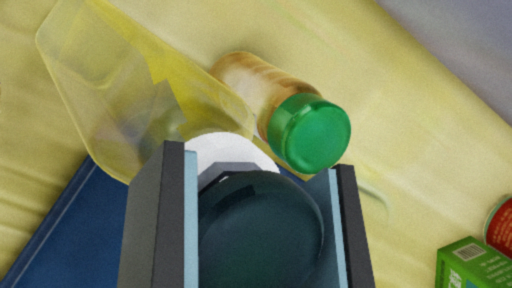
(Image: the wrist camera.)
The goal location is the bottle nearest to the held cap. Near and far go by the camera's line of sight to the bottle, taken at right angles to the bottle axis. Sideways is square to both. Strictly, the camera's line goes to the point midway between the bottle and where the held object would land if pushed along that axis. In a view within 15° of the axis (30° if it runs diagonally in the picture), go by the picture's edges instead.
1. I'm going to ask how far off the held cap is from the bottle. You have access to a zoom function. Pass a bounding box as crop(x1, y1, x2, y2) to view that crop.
crop(140, 78, 350, 288)
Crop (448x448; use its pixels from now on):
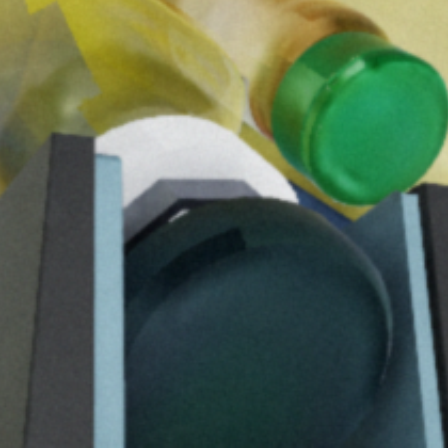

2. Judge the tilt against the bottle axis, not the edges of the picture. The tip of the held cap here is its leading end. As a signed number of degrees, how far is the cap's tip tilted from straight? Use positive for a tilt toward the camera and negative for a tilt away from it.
-6°

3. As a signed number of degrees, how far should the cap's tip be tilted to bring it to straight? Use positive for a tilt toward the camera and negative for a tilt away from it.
+6°
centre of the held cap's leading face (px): [226, 335]
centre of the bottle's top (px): [200, 303]
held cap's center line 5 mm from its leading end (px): [243, 357]
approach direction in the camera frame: [-0.43, -0.36, 0.82]
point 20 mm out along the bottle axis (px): [283, 402]
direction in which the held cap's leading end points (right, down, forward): [-0.36, -0.30, 0.88]
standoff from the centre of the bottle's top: 6.8 mm
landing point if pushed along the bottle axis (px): [200, 304]
